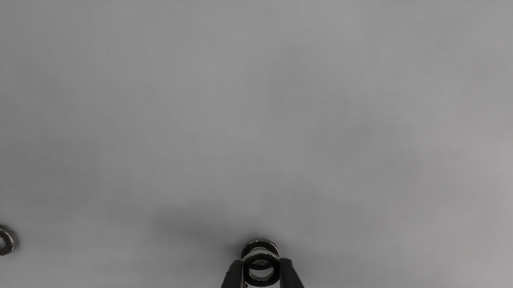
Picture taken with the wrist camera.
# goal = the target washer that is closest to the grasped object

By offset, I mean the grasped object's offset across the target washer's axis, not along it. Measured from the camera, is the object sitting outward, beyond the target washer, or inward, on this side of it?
Inward
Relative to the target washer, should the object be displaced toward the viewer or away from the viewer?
Away from the viewer
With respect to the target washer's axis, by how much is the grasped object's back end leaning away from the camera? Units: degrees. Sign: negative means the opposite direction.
-3
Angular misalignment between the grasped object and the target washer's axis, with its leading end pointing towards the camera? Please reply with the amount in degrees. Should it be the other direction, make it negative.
-3
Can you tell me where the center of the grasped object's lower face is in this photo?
[261, 267]
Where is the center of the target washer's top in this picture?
[259, 256]
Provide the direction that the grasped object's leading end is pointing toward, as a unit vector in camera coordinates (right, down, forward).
[0.00, -0.26, 0.97]
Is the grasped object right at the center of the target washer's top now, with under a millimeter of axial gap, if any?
No
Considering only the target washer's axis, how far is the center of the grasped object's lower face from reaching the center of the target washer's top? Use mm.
7.8 mm
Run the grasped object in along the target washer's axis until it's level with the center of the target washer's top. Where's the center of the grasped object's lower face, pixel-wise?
[261, 253]
